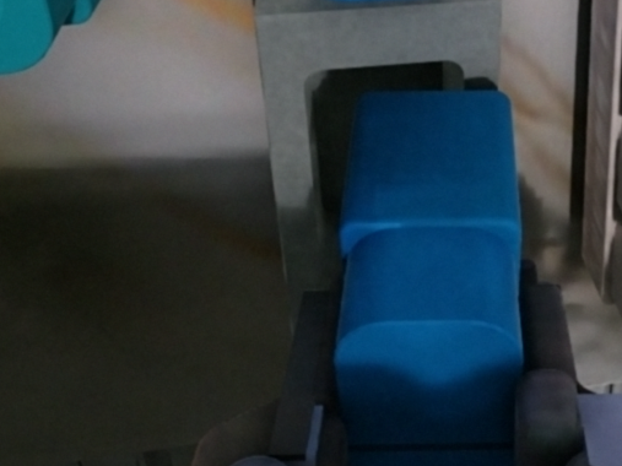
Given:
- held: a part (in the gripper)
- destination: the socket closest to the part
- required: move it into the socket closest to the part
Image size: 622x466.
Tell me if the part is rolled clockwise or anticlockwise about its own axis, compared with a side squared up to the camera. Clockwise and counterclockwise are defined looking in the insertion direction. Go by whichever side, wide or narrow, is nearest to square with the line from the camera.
anticlockwise
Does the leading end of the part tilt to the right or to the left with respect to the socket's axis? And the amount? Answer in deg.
9 degrees right
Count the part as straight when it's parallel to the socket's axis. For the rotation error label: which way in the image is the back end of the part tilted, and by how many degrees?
Left, 9°
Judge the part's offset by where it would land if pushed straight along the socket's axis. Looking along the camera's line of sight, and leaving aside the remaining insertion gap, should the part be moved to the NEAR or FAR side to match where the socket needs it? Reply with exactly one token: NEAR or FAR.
NEAR
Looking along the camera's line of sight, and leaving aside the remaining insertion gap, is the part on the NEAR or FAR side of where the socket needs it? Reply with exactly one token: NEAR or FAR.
FAR
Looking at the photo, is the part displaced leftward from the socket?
No
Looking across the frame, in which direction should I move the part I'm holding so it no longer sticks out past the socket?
To the left.
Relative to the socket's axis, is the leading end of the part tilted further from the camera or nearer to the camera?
nearer
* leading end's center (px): (435, 206)
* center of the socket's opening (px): (389, 190)
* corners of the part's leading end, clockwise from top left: (353, 90), (511, 88), (504, 303), (371, 305)
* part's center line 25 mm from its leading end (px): (434, 295)
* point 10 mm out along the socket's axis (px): (393, 219)
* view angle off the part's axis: 43 degrees
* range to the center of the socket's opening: 19.3 cm
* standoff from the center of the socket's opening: 5 mm
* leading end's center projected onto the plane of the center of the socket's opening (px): (432, 192)
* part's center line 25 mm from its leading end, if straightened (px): (452, 287)
